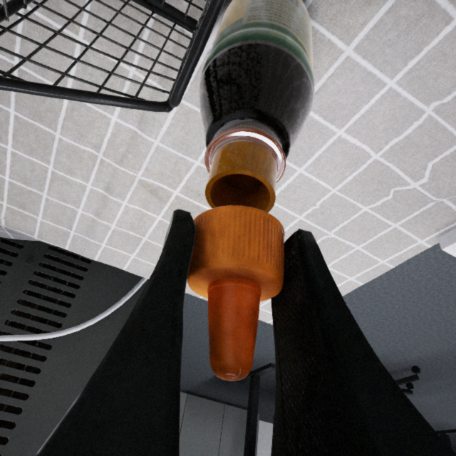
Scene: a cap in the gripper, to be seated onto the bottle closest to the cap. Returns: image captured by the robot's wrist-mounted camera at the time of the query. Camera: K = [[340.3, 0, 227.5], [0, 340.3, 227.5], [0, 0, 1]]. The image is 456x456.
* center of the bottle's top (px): (239, 197)
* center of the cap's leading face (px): (237, 232)
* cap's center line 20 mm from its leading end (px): (234, 288)
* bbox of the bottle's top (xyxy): [205, 169, 274, 220]
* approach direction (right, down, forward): [0.13, -0.76, 0.64]
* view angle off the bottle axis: 45 degrees
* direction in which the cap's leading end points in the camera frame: [0.06, -0.84, 0.54]
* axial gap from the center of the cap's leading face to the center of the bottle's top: 13.6 mm
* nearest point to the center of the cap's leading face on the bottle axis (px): (235, 225)
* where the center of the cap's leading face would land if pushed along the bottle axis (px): (241, 204)
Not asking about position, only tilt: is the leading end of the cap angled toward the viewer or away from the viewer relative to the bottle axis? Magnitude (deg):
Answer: 7 degrees toward
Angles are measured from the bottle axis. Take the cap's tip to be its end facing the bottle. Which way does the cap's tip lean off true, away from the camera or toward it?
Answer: Toward
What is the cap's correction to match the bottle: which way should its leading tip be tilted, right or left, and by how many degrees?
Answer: Right, 4 degrees
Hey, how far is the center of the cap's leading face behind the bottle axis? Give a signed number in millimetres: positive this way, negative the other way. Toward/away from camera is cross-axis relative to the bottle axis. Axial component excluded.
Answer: +3.4
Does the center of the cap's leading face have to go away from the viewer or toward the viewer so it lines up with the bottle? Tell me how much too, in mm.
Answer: 3.4 mm toward
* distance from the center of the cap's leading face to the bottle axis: 3.5 mm
